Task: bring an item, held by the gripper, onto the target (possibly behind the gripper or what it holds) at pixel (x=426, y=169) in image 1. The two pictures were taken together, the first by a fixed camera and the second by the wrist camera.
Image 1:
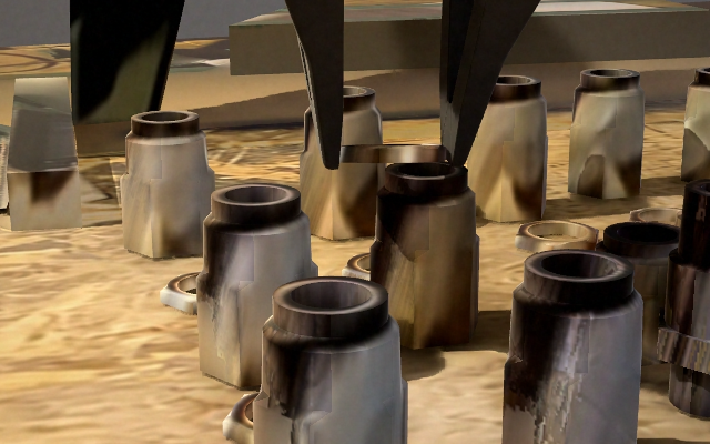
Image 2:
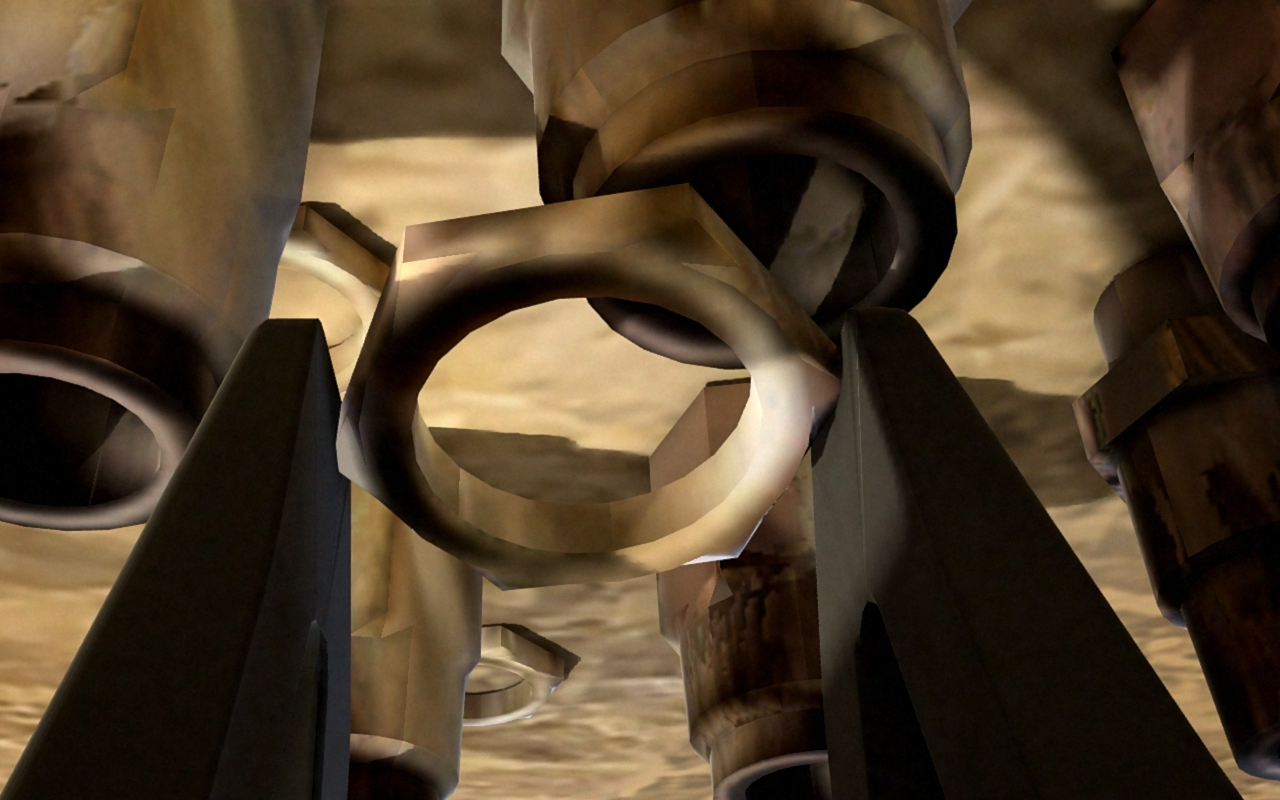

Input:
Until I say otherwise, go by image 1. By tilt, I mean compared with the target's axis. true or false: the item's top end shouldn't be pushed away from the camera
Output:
true
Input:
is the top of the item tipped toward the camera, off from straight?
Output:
no
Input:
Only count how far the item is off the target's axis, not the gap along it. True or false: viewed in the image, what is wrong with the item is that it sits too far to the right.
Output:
False
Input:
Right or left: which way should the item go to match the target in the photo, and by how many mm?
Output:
Right, 9 mm
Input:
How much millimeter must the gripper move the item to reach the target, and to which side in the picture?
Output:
9 mm to the right
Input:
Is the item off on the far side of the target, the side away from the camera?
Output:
No
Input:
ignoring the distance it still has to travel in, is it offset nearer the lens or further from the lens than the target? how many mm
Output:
nearer the lens, 8 mm
